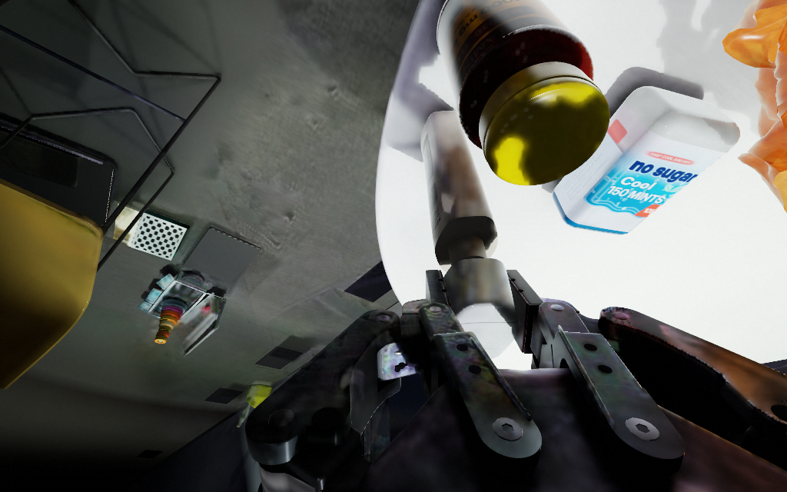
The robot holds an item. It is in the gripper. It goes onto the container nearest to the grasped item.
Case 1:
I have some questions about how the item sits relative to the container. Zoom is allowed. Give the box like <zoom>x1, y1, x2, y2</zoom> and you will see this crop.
<zoom>390, 230, 550, 390</zoom>
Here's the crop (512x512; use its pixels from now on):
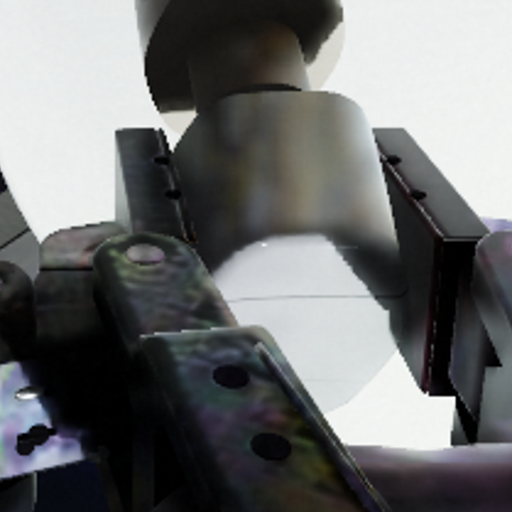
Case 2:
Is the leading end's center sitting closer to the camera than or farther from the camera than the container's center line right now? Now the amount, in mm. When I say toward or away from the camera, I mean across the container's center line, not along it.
Closer, 2.1 mm
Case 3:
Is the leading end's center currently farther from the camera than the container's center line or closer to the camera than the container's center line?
Closer
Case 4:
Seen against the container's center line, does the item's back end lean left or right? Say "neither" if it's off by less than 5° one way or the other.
neither
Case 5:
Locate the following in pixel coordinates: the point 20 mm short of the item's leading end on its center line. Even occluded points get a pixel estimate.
(289, 320)
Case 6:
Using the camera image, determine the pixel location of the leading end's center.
(264, 197)
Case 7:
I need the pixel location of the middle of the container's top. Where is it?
(258, 119)
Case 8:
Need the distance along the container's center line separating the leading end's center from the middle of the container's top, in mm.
14.9 mm
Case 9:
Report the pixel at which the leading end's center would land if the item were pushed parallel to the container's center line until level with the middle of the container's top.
(246, 113)
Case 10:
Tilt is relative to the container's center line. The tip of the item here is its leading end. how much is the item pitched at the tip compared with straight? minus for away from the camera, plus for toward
-5°
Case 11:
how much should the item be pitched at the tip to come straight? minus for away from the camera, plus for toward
+5°
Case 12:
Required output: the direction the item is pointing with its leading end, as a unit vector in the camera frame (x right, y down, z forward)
[0.00, -0.71, 0.70]
